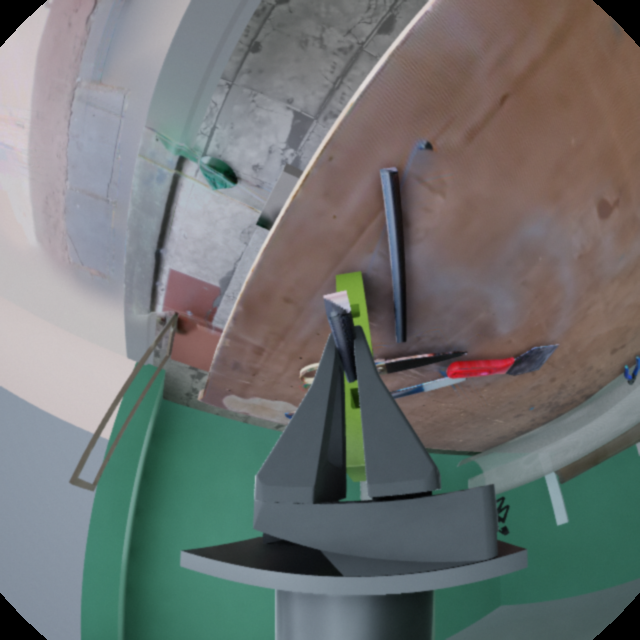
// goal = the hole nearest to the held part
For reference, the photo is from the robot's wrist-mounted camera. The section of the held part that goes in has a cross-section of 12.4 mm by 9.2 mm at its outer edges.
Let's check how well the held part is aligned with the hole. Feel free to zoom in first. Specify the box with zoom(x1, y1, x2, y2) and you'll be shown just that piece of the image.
zoom(290, 310, 400, 420)
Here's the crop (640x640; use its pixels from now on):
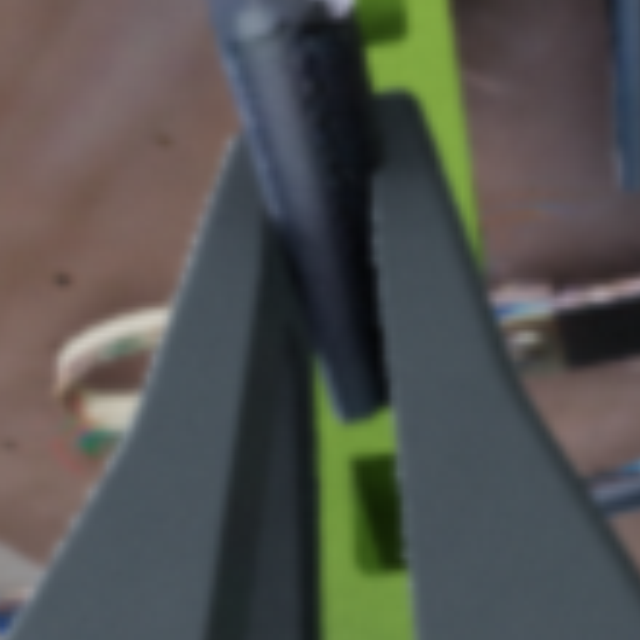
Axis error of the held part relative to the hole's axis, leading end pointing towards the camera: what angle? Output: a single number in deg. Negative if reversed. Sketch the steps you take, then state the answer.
Leading end at [374, 362]
30 mm back along its center line: [329, 180]
If it were straight, that would be at [326, 167]
The difference has a component of 13.1 px nearer to the camera
At about 10.06 px/mm, that's 13.1 / 10.06 = 1.3 mm
Its rear end leans asin(1.3 / 30) = 2° that way, so its leading end points further from the camera
Final answer: -2
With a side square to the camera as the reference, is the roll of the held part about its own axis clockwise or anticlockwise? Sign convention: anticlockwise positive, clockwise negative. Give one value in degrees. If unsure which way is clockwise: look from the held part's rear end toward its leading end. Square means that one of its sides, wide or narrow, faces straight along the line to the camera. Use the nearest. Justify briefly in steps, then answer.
Across its leading end, its midline runs from [325, 372] to [423, 351]
Square to the camera, that would run from [326, 374] to [422, 349]
So it's rolled about 2° clockwise
Final answer: -2
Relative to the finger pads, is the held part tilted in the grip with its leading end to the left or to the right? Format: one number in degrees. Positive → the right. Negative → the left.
0
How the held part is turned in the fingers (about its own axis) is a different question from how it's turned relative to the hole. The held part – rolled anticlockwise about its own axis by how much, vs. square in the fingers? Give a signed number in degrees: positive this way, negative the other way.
7
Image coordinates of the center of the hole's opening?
[404, 510]
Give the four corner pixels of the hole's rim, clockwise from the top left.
[349, 457], [451, 445], [462, 565], [355, 576]
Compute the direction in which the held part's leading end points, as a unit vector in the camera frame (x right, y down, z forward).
[0.21, 0.62, 0.76]
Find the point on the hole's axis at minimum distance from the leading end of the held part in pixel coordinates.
[368, 362]
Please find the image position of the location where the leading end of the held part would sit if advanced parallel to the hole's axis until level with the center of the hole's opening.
[410, 509]
